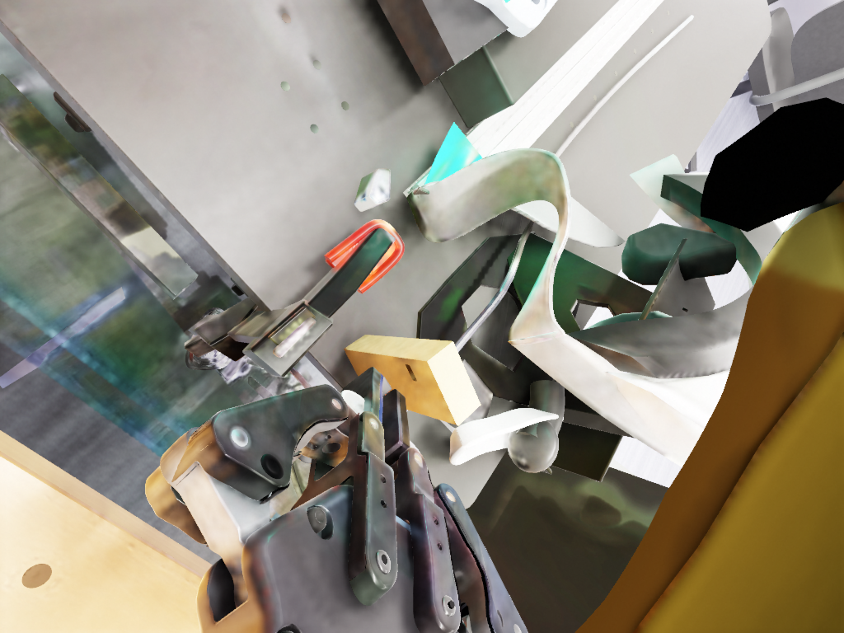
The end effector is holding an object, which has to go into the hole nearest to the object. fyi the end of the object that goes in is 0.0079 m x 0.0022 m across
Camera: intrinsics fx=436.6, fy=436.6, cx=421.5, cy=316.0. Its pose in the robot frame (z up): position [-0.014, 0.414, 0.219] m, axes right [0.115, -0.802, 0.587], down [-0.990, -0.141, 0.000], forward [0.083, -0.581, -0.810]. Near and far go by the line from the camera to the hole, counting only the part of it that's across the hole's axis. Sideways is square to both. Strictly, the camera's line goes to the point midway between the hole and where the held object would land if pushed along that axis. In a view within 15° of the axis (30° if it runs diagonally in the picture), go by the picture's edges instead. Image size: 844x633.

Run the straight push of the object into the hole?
Not yet. Tilt the object's rear end 2.1 deg toward the top of the picture and 8.3 deg to the near side, pivoting on its leading end. Turn it 3.9 deg clockwise, as seen from its rear end. Move the object 3 mm toward the bottom of the picture and 8 mm to the near side. Then guide it straight in.

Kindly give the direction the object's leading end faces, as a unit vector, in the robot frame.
[0.68, -0.73, 0.12]

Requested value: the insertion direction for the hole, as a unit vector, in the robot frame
[0.61, -0.79, 0.00]

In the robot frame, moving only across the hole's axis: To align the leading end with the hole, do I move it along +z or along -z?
+z

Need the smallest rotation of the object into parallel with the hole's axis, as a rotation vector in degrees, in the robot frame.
[5, 4, -5]
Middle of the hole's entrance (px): (411, 372)
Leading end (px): (387, 382)
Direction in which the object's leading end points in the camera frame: [0.73, -0.57, 0.38]

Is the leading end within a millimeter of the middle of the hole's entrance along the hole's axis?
No
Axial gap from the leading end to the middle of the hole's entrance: 9 mm
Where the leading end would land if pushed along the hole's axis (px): (401, 371)
